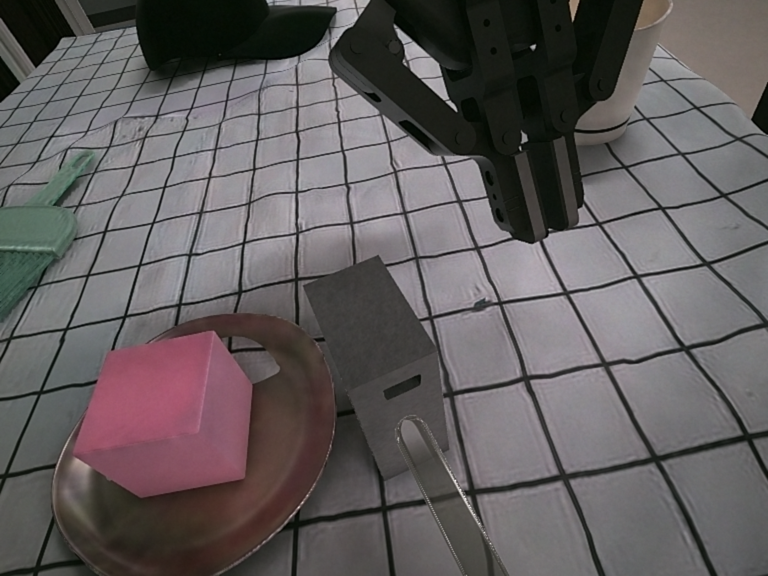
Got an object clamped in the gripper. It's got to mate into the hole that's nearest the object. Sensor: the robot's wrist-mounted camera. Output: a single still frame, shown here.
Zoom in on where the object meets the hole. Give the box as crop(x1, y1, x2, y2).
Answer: crop(220, 310, 460, 550)
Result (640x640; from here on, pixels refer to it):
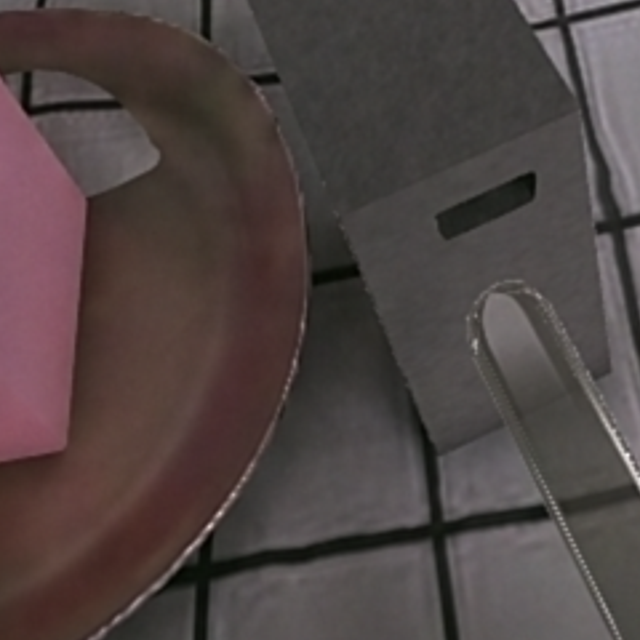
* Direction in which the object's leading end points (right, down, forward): [-0.40, -0.62, 0.67]
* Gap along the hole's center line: 15.4 mm
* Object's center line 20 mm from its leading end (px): (574, 447)
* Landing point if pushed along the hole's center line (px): (441, 188)

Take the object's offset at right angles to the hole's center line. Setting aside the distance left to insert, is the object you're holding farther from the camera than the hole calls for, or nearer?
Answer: Nearer

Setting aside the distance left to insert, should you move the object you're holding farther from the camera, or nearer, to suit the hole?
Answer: Farther
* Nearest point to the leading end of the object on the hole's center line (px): (539, 307)
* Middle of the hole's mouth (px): (487, 207)
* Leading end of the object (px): (492, 292)

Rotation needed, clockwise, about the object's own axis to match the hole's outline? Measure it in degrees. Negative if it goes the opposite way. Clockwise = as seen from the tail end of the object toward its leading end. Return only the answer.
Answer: +19

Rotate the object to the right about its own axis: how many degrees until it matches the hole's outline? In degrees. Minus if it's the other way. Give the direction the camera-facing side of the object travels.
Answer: +19
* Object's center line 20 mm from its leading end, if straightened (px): (571, 451)
